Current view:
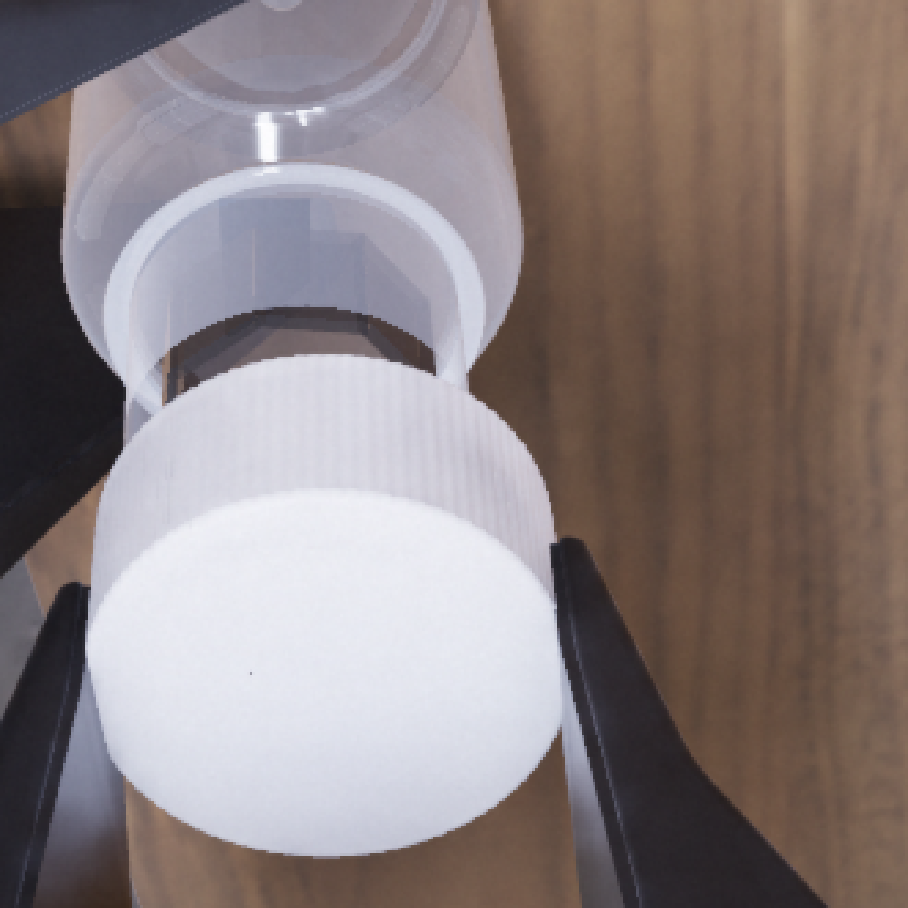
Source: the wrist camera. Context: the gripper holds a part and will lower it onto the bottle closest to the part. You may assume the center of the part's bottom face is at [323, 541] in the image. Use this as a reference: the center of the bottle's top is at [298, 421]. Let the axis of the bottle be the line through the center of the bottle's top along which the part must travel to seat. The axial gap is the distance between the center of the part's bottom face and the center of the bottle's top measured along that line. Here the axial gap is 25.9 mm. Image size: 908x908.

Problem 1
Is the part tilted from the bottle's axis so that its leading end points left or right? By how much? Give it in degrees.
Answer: right, 1°
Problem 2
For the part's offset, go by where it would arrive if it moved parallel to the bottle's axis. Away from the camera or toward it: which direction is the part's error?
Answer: Toward the camera.
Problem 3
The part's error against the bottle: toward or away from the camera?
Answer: Toward
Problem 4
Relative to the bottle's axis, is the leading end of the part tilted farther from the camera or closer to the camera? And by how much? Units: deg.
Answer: farther, 7°
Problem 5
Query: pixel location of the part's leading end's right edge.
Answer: [553, 533]
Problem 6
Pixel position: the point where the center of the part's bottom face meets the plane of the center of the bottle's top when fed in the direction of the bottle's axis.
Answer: [312, 335]
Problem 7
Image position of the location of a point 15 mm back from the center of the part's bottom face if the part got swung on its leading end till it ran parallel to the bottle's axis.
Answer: [330, 680]
